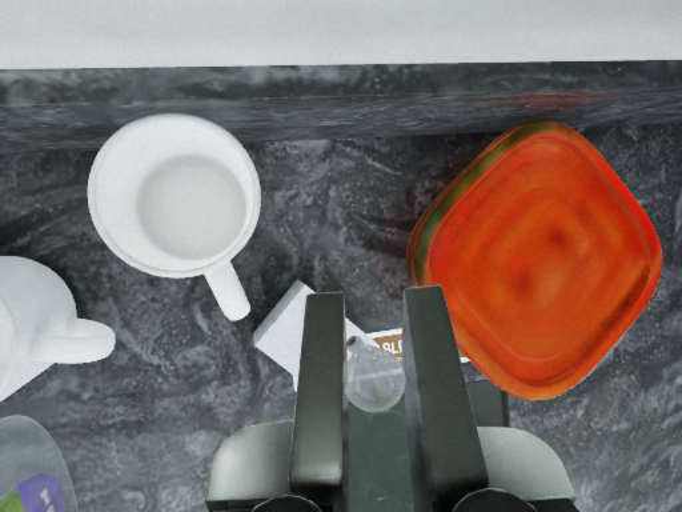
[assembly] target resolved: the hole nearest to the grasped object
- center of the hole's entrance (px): [354, 344]
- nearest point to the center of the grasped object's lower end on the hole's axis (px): [362, 351]
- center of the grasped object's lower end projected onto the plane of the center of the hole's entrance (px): [354, 344]
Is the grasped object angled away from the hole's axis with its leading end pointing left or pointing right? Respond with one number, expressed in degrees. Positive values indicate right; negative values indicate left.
14
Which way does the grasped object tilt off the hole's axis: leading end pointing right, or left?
right
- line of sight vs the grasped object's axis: 1°
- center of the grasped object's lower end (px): [362, 351]
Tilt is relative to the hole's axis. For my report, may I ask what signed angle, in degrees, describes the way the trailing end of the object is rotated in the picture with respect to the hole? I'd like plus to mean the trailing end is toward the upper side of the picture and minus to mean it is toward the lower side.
+12°
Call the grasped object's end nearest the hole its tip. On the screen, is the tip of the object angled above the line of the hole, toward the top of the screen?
No
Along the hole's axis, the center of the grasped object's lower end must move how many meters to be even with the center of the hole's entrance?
Hard to tell at this size: about 0.0000 to 0.0290 m. A closer look would settle it.
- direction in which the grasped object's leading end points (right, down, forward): [0.04, 0.18, 0.98]
